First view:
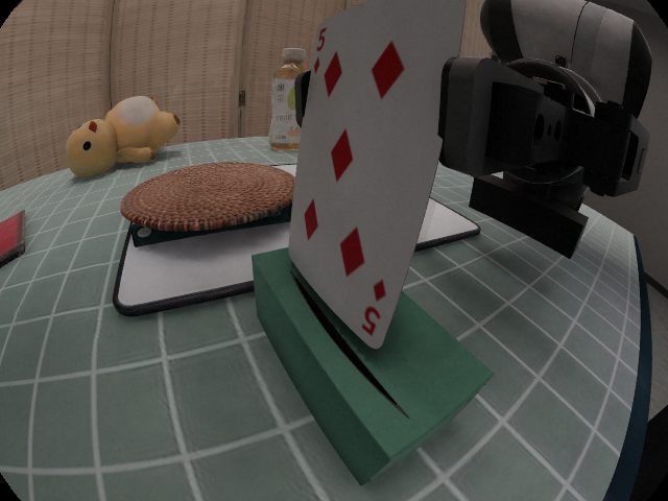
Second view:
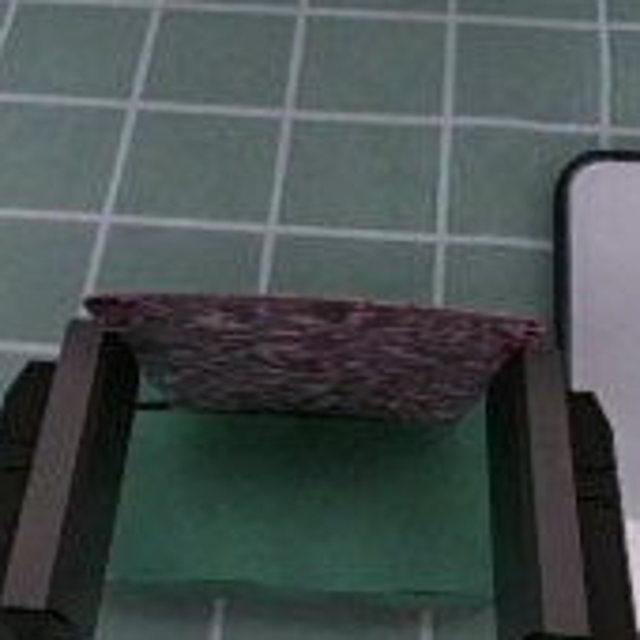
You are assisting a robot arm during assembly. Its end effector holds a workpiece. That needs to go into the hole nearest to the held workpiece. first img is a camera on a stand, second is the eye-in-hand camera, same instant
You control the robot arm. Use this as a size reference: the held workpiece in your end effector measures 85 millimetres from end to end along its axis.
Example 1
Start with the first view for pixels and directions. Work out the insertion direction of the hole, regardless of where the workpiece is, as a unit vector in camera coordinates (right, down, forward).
[-0.10, 0.84, 0.53]
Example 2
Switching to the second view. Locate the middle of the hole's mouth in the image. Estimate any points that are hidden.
(258, 407)
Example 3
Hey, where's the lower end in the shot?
(314, 415)
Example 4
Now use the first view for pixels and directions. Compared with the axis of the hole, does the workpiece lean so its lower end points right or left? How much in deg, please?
left, 3 degrees
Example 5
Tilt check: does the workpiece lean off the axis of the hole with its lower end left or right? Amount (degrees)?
left, 3 degrees
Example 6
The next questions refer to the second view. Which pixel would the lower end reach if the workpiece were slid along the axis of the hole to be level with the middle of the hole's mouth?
(315, 421)
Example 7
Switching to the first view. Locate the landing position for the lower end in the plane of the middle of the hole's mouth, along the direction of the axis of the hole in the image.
(320, 305)
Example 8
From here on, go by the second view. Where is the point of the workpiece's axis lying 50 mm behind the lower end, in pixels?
(314, 364)
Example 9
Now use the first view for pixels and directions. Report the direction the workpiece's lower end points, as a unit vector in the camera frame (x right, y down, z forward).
[-0.15, 0.89, 0.44]
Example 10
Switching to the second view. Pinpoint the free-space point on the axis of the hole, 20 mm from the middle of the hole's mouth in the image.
(248, 379)
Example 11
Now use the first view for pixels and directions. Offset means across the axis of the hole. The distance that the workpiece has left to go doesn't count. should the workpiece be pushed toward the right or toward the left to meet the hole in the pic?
toward the right
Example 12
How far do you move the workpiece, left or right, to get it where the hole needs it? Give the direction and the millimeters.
5.0 mm right
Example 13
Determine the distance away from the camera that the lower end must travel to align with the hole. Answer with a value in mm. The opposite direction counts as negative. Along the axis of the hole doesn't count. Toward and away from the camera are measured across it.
-11.1
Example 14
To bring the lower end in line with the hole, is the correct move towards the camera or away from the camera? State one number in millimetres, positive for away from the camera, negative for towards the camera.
-11.1
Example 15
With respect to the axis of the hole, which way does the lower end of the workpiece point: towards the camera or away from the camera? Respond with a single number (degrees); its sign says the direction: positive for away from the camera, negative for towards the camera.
-6
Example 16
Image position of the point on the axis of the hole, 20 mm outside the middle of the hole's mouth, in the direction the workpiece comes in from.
(341, 280)
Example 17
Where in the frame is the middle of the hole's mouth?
(333, 332)
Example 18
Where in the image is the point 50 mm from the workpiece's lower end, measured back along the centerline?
(348, 127)
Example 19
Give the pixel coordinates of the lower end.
(321, 294)
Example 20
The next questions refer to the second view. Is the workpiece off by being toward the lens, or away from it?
Toward the lens, 6.3 mm.
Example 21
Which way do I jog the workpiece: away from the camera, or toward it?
away
